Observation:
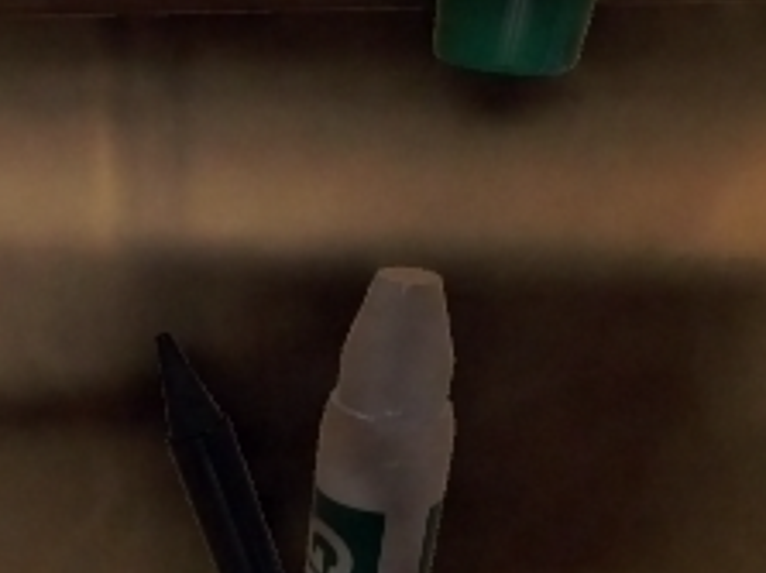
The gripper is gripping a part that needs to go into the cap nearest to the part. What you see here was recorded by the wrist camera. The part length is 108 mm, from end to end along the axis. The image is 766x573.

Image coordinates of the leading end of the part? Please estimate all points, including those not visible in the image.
(409, 275)
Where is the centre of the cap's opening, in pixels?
(503, 58)
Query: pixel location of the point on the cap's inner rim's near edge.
(502, 71)
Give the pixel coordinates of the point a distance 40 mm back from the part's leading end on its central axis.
(369, 555)
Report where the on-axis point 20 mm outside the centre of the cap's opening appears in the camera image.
(468, 233)
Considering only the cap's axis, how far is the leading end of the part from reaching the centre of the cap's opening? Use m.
0.0238 m
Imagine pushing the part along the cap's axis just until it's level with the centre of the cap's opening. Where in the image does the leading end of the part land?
(444, 65)
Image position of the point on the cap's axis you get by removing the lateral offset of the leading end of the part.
(462, 263)
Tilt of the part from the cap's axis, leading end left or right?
left
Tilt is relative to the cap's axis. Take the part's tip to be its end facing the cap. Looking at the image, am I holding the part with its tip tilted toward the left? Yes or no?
Yes
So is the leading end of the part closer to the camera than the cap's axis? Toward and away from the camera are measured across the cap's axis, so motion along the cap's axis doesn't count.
yes
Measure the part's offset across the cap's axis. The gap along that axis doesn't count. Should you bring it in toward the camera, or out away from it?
Out away from it
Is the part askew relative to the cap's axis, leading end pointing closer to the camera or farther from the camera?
farther
